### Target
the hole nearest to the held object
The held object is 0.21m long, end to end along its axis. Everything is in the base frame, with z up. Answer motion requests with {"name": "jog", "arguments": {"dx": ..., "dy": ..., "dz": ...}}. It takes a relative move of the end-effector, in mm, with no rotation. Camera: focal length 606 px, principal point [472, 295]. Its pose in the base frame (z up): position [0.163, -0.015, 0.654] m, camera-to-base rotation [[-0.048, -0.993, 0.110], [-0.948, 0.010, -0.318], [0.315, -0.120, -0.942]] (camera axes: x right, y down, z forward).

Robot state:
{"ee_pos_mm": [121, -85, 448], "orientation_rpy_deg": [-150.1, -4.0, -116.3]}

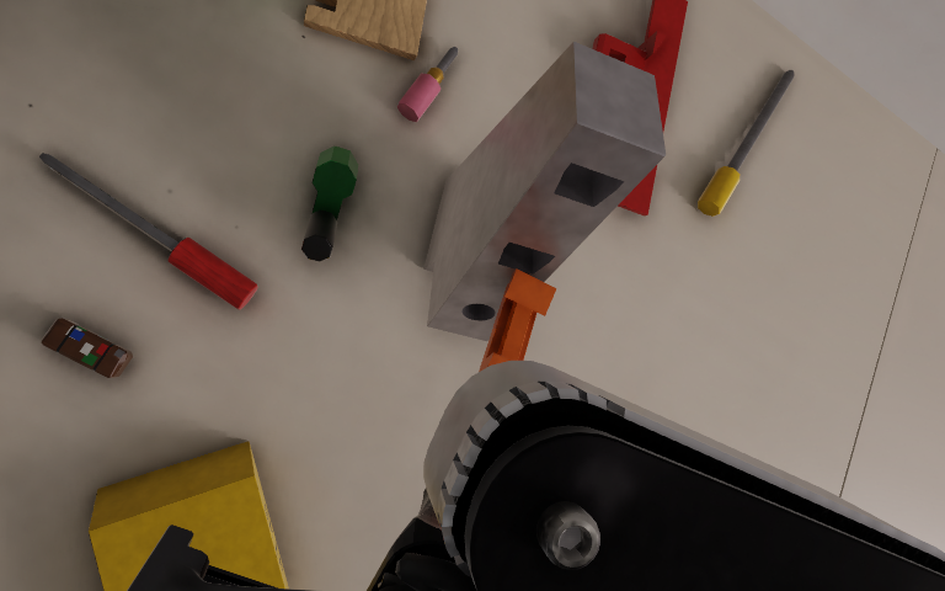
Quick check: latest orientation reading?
[-150.1, -4.0, -116.3]
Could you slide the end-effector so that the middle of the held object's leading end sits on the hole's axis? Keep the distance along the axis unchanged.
{"name": "jog", "arguments": {"dx": 6, "dy": 7, "dz": 11}}
